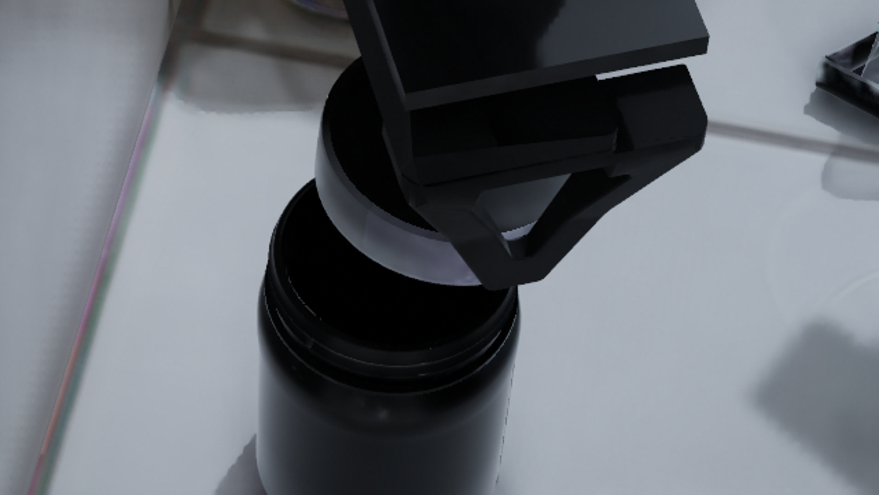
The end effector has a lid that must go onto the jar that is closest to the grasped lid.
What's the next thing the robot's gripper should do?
Tilt the lid's back end 3° to the left, pivoting on its lower end. Move the lid 11.4 mm to the left and 19.8 mm nearer to the camera. Then guide it straight on.
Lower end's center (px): x=449, y=177
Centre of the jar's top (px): x=394, y=250
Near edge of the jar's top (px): x=384, y=352
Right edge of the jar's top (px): x=517, y=262
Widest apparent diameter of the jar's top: 244 px
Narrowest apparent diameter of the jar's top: 197 px
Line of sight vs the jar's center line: 36°
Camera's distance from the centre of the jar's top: 74.5 cm
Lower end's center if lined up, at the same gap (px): x=395, y=240
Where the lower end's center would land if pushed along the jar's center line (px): x=448, y=188
